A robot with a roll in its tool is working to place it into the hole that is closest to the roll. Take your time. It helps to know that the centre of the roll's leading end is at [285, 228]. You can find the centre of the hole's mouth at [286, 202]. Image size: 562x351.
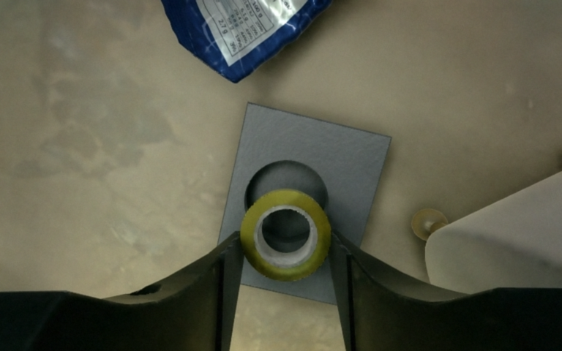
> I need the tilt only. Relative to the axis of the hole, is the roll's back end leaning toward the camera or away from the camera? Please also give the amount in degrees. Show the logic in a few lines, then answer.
If it were straight, the roll would be seen about 20° from end-on
It's seen about 13° from end-on
Its back end leans 20 - 13 = 7° toward the camera, so its leading end points away from the camera
Final answer: 7 degrees toward
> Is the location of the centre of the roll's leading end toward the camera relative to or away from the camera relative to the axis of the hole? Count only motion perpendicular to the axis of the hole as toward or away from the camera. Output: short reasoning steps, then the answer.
Leading end at [285, 228], hole at [286, 202]
Gap along the axis ≈ 9.3 mm
Pushed straight in, it lands at [285, 223]
Its miss has a component of 21.4 px away from the camera
Scale that way ≈ 1.53 px/mm
Offset = 21.4 / 1.53 = 14.0 mm
Final answer: away
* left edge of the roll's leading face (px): [245, 231]
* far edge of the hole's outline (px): [289, 242]
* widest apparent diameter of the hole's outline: 85 px
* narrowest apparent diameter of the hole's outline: 82 px
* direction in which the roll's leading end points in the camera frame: [0.03, -0.02, 1.00]
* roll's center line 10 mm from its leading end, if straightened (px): [286, 235]
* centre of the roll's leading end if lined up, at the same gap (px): [286, 206]
